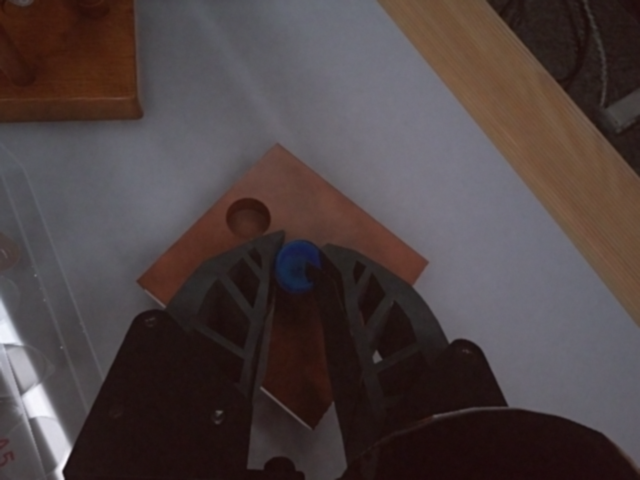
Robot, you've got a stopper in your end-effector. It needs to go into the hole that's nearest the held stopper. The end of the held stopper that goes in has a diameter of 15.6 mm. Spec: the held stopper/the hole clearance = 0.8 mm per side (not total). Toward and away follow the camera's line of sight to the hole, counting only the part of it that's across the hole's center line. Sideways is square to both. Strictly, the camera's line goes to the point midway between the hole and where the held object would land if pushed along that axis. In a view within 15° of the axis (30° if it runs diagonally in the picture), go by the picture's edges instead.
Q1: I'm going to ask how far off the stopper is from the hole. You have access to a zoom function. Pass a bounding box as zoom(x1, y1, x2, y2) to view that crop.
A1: zoom(210, 190, 370, 350)
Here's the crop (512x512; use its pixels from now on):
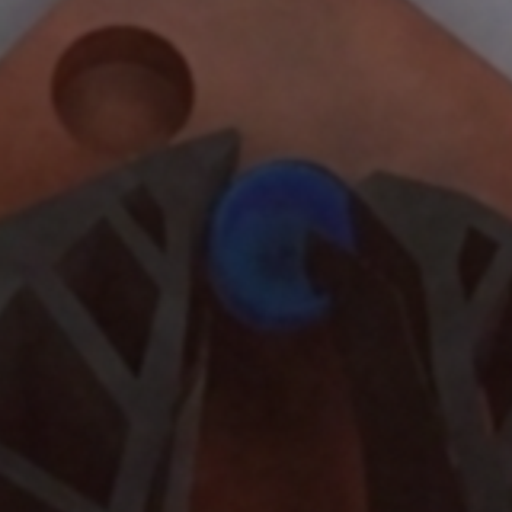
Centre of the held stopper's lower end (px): (266, 283)
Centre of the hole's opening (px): (294, 227)
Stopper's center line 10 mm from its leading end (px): (278, 260)
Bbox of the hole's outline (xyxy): [222, 159, 364, 297]
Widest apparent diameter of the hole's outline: 144 px
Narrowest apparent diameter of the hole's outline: 136 px
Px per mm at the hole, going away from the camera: 8.0
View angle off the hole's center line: 18.1°
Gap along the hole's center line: 2.3 mm
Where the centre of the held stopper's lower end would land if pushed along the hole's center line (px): (263, 288)
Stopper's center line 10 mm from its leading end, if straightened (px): (277, 261)

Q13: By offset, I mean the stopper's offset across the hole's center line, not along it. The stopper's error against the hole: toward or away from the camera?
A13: Toward
